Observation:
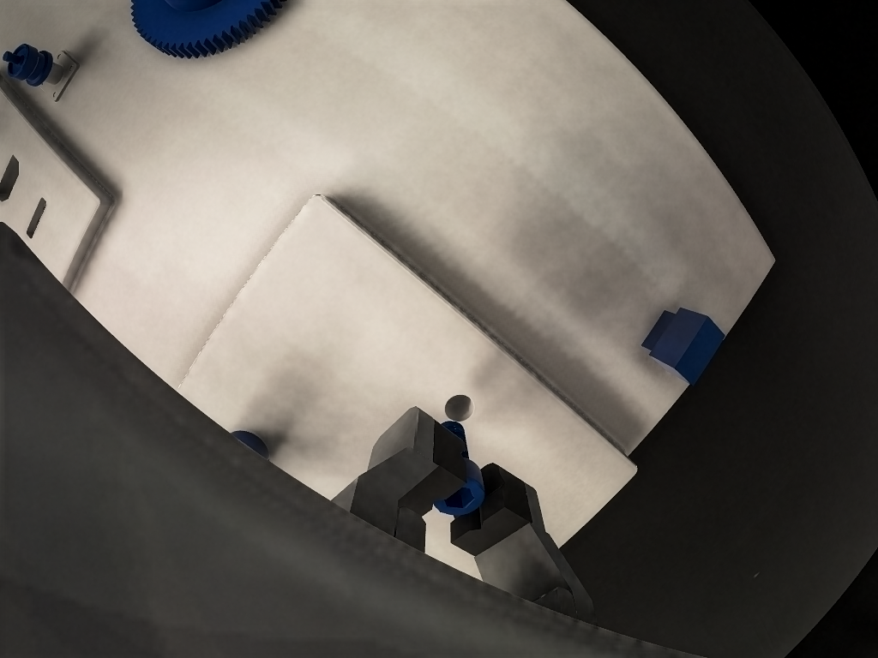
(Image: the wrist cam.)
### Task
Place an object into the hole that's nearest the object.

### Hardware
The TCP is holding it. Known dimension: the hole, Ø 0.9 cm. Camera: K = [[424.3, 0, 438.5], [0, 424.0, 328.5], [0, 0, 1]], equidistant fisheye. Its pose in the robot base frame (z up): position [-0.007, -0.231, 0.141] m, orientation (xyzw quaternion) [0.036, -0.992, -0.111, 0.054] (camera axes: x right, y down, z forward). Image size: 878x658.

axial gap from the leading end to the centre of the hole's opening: 1.2 cm
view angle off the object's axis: 34 deg

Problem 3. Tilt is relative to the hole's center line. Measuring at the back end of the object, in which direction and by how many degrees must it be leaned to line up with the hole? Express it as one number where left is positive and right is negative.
-5°

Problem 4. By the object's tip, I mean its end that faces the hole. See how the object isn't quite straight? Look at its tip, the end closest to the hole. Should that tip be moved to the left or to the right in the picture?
Left
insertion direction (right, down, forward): [-0.10, -0.22, 0.97]
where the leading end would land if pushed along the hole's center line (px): (445, 414)
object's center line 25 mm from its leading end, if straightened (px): (463, 478)

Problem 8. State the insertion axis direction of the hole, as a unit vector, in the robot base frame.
[0.00, 0.00, -1.00]
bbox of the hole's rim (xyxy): [445, 395, 473, 421]
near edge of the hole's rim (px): (455, 395)
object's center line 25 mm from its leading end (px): (457, 488)
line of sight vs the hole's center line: 25 deg
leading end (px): (450, 431)

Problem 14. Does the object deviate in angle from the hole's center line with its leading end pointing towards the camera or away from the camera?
towards

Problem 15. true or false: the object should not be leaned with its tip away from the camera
false

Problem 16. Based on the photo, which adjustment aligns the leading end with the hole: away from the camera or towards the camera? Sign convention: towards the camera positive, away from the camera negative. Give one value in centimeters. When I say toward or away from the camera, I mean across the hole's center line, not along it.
0.1

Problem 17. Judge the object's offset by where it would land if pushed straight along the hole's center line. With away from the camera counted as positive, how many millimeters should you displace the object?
-1 mm

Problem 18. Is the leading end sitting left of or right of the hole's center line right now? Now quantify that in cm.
left, 0.5 cm

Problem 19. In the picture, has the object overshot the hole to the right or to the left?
It has overshot to the left.

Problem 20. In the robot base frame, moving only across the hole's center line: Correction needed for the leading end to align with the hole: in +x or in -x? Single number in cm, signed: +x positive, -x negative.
-0.4
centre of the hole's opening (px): (459, 408)

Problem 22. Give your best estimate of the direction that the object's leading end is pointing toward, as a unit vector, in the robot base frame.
[-0.04, -0.13, -0.99]
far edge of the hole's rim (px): (463, 420)
